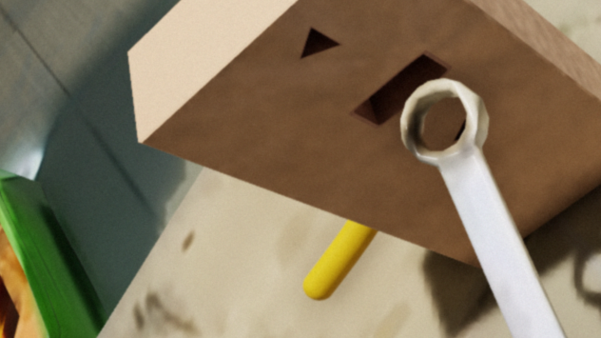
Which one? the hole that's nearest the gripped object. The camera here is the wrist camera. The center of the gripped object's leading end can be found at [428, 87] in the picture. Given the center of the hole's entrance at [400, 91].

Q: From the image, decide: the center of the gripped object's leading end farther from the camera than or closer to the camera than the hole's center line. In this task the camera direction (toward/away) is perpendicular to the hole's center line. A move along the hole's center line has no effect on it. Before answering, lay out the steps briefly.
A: Leading end at [428, 87], hole at [400, 91]
Gap along the axis ≈ 3.6 mm
Pushed straight in, it lands at [423, 74]
Its miss has a component of 6.9 px closer to the camera
Scale that way ≈ 3.2 px/mm
Offset = 6.9 / 3.2 = 2.2 mm
Answer: Closer
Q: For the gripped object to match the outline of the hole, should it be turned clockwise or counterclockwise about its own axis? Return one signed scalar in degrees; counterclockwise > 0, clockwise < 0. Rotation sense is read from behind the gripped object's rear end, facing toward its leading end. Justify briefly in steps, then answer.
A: Across its leading end, its midline runs from [407, 99] to [449, 74]
Matched to the hole, that would run from [409, 100] to [448, 74]
So it's rolled about 7° clockwise
Answer: 7
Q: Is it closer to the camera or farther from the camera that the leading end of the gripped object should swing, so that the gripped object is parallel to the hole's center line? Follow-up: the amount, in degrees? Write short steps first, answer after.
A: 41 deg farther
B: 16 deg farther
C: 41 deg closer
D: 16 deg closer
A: If it were straight, the gripped object would be seen about 51° from end-on
It's seen about 67° from end-on
Its rear end leans 67 - 51 = 16° farther from the camera, so its leading end points closer to the camera
Answer: B
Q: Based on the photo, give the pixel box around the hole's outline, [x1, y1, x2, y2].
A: [351, 52, 449, 126]
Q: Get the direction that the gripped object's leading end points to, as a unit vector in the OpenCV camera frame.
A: [-0.39, -0.84, 0.38]
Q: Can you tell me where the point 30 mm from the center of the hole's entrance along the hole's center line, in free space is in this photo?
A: [448, 211]
